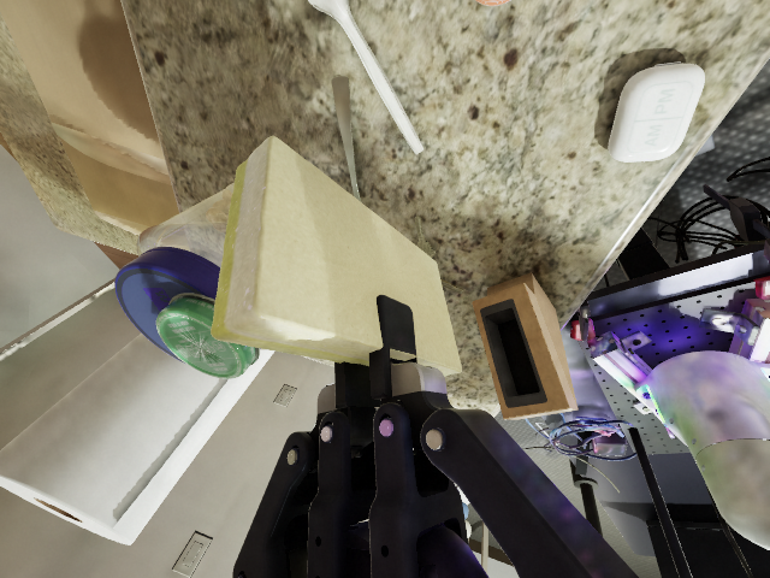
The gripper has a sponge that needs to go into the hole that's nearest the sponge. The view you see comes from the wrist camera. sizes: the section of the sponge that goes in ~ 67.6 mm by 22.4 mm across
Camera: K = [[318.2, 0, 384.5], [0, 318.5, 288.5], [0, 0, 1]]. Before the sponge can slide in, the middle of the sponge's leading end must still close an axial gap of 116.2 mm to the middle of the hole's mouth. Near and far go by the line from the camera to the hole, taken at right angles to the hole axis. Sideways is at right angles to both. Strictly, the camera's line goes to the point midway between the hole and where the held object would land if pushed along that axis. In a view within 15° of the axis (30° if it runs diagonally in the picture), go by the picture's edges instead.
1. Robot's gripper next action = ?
Shift the sponge 4 mm up in the image and 7 mm toward the camera. Then push it straight in.
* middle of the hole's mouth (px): (509, 350)
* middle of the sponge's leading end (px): (432, 318)
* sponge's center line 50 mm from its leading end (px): (377, 291)
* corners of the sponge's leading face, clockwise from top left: (407, 276), (437, 261), (464, 371), (426, 381)
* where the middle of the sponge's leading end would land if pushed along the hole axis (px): (500, 351)
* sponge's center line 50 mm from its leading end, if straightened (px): (378, 292)
